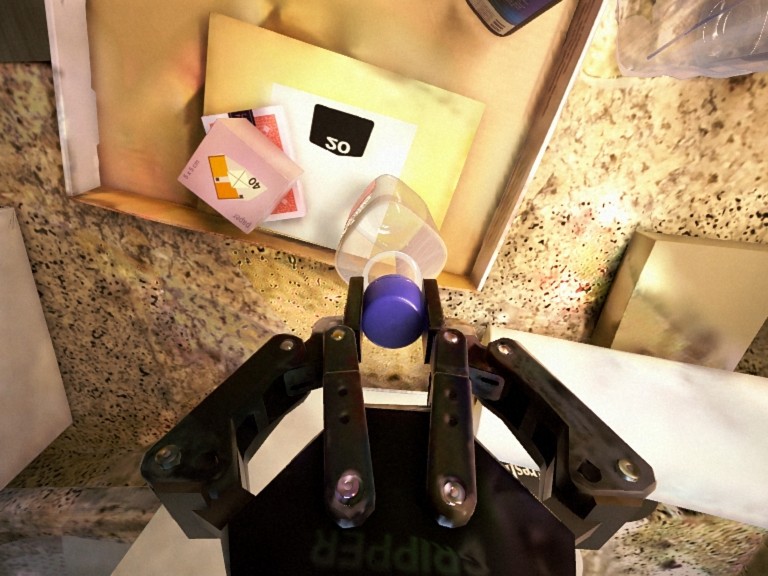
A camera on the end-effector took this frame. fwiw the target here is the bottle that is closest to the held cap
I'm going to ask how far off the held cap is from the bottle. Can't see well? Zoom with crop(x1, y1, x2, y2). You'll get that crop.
crop(350, 240, 450, 340)
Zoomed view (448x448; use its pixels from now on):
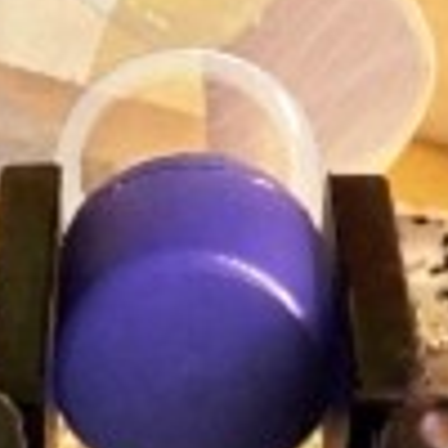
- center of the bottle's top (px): (187, 240)
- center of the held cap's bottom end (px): (191, 266)
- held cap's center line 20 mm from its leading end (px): (193, 371)
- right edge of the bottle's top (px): (288, 235)
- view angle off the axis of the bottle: 27°
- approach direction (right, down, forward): [0.00, -0.43, 0.90]
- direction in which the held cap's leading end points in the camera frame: [0.01, -0.49, 0.87]
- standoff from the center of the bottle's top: 8.3 mm
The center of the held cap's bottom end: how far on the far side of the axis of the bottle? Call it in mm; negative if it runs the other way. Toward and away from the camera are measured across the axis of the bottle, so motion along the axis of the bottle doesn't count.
-0.8
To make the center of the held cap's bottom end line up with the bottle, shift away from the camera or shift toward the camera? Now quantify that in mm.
away, 0.8 mm
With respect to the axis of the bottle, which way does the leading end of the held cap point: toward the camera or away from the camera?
toward
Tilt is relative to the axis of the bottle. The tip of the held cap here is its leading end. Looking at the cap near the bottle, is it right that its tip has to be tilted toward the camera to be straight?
No
